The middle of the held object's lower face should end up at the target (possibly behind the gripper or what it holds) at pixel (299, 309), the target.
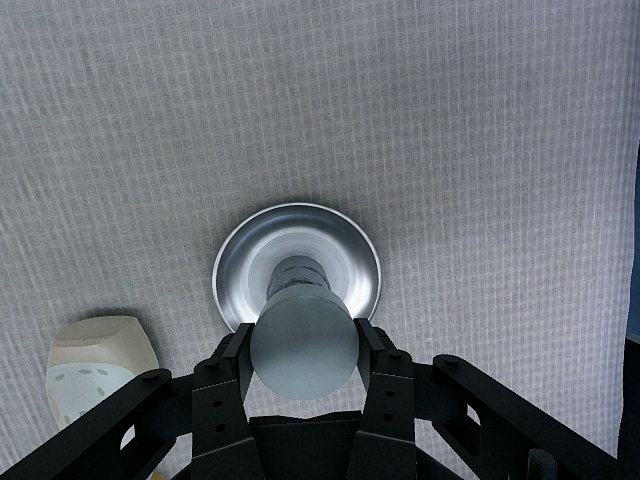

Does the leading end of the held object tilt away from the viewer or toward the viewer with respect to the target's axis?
Away
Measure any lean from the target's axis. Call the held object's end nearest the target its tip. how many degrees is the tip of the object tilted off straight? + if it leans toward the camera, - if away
-5.9°
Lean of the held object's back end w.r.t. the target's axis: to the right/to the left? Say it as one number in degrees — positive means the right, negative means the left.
-1.1
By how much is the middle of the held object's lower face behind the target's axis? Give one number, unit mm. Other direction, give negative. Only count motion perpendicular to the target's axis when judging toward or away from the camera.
-5.6
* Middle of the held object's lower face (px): (305, 330)
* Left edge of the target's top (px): (265, 310)
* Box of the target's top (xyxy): [266, 277, 331, 339]
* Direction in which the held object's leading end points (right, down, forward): [-0.06, -0.10, 0.99]
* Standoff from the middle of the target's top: 38.5 mm
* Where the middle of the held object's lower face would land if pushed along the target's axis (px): (303, 301)
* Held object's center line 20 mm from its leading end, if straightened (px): (306, 351)
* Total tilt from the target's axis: 6.0 deg
